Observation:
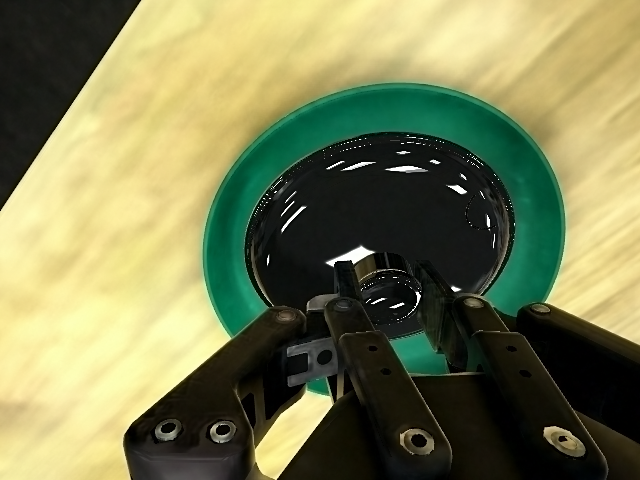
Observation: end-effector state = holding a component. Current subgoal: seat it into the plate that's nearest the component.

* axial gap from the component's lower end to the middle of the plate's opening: 16 mm
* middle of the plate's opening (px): (384, 274)
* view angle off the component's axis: 42 degrees
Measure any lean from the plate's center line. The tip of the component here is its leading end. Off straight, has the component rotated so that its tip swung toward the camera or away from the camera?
Toward the camera
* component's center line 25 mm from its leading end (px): (386, 297)
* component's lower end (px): (377, 257)
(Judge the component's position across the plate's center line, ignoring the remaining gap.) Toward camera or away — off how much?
21 mm toward the camera.
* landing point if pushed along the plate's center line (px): (372, 241)
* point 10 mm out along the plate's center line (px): (387, 285)
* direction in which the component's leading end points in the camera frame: [-0.03, -0.62, 0.78]
